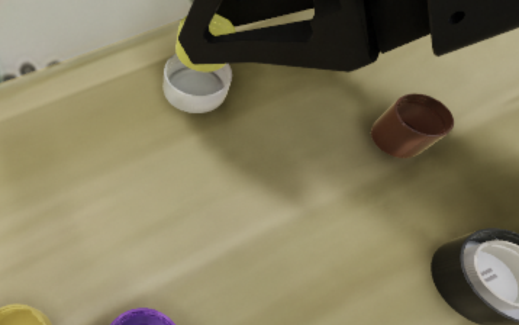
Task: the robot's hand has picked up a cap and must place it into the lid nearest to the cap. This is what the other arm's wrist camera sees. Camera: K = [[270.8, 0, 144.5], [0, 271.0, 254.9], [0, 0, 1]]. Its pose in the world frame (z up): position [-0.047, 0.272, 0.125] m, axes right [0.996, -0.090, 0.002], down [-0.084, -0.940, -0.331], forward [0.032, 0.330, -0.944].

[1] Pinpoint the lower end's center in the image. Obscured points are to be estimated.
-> [202, 52]
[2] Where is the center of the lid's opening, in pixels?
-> [198, 71]
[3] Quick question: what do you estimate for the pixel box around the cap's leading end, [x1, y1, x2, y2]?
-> [175, 33, 228, 73]
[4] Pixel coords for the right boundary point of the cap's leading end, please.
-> [228, 58]
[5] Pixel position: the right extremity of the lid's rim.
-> [230, 76]
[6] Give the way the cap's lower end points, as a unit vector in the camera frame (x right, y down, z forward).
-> [-0.06, 0.30, 0.95]
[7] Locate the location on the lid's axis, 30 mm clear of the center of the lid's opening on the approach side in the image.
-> [209, 11]
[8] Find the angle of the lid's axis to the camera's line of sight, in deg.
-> 54°
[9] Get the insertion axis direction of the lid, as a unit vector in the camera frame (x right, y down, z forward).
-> [0.00, 0.33, 0.94]
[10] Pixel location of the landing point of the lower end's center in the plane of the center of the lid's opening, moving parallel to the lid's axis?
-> [198, 72]
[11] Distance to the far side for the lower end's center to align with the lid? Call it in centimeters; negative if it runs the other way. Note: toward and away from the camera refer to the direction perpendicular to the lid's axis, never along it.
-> 0.02
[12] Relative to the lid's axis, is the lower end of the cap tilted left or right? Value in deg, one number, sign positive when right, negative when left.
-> -3
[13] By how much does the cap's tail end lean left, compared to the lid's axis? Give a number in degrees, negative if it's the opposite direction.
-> -3
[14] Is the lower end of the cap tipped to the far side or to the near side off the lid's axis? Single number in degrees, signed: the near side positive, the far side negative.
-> -1
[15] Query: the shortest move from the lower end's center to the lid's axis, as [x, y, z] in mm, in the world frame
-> [-0.2, 0.2, 0.0]
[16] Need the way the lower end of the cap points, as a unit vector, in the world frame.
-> [-0.05, 0.04, -1.00]
